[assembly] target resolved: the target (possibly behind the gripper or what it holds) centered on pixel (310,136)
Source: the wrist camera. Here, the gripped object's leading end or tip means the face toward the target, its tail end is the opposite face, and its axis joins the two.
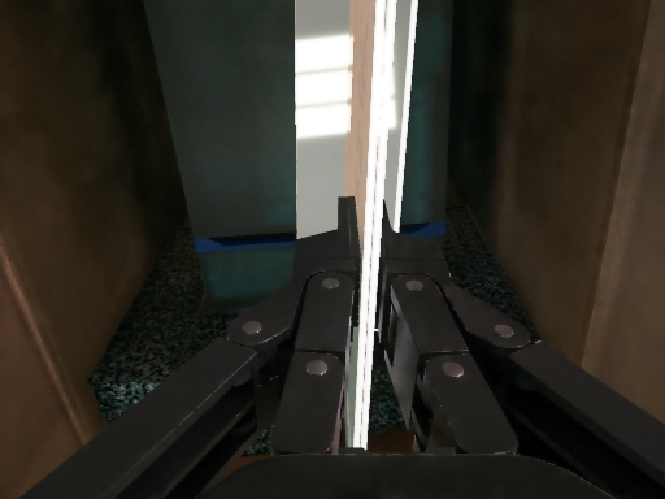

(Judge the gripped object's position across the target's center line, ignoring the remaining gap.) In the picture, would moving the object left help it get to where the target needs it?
Yes

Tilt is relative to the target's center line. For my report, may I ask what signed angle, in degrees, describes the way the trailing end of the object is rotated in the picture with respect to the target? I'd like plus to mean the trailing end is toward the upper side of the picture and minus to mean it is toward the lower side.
+2°

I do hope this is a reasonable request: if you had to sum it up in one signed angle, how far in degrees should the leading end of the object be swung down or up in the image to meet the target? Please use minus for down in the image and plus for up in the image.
+2°

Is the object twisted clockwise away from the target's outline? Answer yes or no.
Yes

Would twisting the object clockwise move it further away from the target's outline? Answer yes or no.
Yes

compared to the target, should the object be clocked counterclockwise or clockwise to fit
counterclockwise

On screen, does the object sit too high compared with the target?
Yes

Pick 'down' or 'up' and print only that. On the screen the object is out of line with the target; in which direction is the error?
up

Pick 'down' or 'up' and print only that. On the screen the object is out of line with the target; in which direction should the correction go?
down
